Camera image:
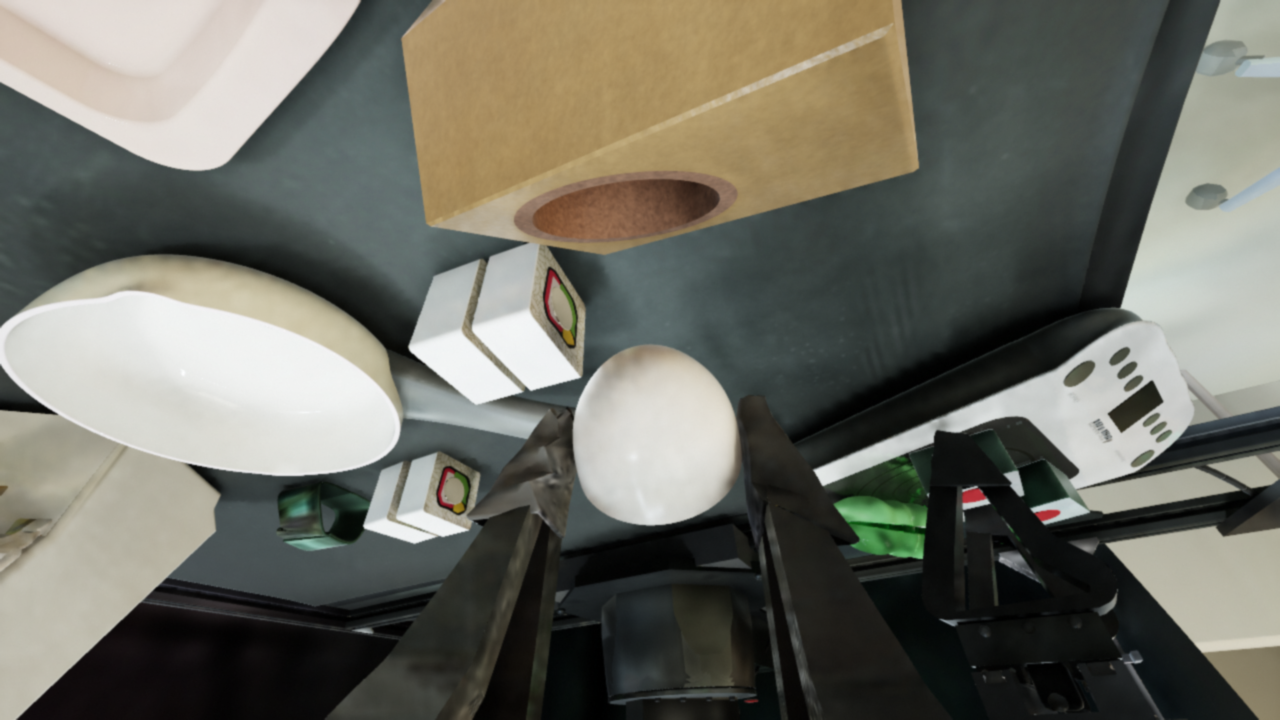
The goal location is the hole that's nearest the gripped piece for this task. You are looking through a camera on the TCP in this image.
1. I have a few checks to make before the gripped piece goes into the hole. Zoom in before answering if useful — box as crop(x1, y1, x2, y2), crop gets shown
crop(270, 90, 860, 680)
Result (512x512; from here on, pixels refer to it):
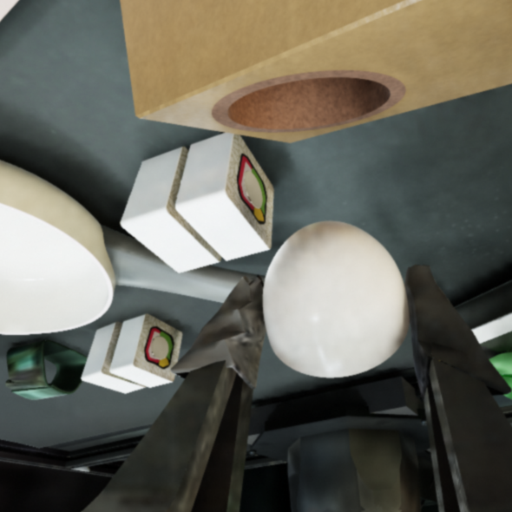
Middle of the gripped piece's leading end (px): (321, 230)
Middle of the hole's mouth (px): (309, 108)
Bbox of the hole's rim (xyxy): [227, 77, 390, 129]
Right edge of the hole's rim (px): (389, 98)
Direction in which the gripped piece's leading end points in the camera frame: [-0.15, -0.83, -0.53]
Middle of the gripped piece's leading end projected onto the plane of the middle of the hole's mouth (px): (306, 107)
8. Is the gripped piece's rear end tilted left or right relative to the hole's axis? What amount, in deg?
2.6° right
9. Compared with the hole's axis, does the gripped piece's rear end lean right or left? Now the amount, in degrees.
2.6° right
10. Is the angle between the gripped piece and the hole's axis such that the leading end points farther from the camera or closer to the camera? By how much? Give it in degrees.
30.8° closer
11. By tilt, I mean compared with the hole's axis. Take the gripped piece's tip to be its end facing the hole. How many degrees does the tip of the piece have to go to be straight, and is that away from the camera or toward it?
30.8°, away from the camera
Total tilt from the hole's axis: 30.9°
